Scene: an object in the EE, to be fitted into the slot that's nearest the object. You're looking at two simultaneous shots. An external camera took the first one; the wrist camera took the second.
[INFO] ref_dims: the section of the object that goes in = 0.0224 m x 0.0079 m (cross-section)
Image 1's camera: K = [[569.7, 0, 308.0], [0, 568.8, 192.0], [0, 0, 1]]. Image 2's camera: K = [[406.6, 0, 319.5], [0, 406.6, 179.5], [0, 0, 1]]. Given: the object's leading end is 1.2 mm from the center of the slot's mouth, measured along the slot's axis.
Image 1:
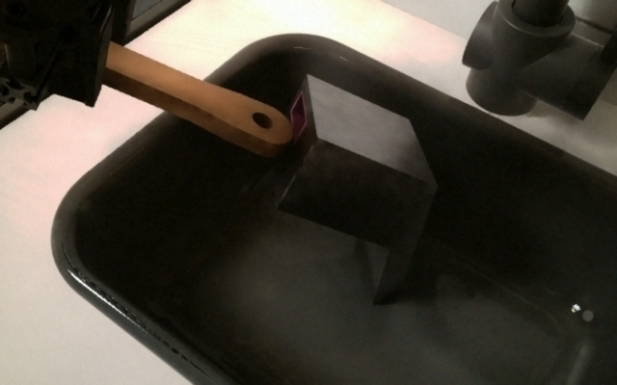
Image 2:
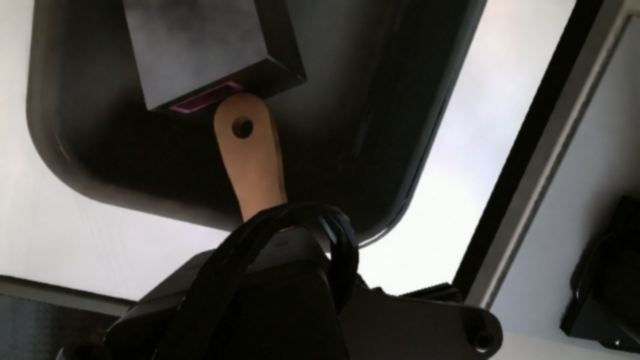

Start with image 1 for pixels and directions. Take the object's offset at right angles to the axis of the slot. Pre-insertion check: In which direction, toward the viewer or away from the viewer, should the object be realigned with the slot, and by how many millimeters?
Away from the viewer, 5.1 mm
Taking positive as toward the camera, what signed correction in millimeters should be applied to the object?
-5.1 mm
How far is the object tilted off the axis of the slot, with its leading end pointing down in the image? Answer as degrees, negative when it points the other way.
1
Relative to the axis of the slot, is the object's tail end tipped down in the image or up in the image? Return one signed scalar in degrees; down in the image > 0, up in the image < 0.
-1
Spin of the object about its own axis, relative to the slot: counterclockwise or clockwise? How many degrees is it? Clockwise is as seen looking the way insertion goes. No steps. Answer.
10° clockwise
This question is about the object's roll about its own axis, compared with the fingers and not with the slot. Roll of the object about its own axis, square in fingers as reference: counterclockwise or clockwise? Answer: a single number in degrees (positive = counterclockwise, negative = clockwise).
13
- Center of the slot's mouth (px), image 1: [298, 116]
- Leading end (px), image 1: [289, 140]
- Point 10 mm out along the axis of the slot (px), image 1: [276, 107]
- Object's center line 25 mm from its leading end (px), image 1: [231, 115]
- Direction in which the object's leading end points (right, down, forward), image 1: [0.88, 0.34, 0.34]
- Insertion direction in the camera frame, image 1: [0.89, 0.33, 0.33]
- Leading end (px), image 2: [238, 96]
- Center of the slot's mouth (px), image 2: [207, 98]
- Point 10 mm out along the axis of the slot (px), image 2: [213, 122]
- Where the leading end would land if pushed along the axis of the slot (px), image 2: [237, 93]
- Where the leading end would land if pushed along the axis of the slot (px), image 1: [291, 141]
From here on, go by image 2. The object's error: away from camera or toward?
Away from the camera.
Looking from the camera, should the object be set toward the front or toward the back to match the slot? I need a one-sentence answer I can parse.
It should be set toward the front.
